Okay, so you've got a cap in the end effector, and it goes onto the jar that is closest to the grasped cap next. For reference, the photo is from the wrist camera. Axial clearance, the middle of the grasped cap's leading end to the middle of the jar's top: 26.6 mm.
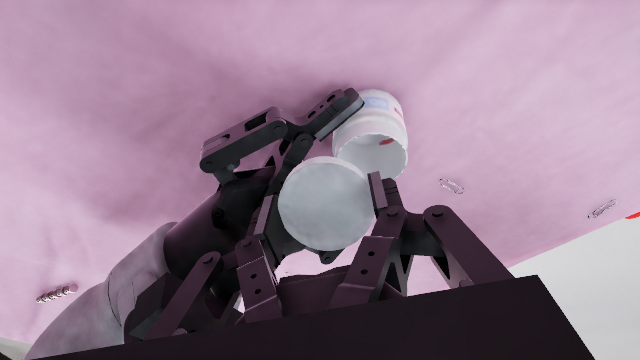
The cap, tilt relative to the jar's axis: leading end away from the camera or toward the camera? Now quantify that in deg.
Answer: 24.3° away

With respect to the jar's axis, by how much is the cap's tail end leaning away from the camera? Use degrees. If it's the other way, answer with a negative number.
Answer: -24.3

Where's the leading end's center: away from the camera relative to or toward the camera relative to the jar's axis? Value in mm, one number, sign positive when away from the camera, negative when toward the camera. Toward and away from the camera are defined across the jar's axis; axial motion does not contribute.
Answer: 5.5

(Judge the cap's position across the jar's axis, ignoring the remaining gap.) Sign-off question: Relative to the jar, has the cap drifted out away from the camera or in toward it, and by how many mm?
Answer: Out away from the camera, 5.5 mm

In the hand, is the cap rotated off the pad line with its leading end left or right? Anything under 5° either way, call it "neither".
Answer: neither
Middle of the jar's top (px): (370, 161)
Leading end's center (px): (326, 199)
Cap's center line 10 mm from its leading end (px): (325, 206)
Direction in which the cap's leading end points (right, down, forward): [0.09, -0.35, 0.93]
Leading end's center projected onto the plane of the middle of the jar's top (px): (328, 168)
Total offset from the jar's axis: 27.3 mm
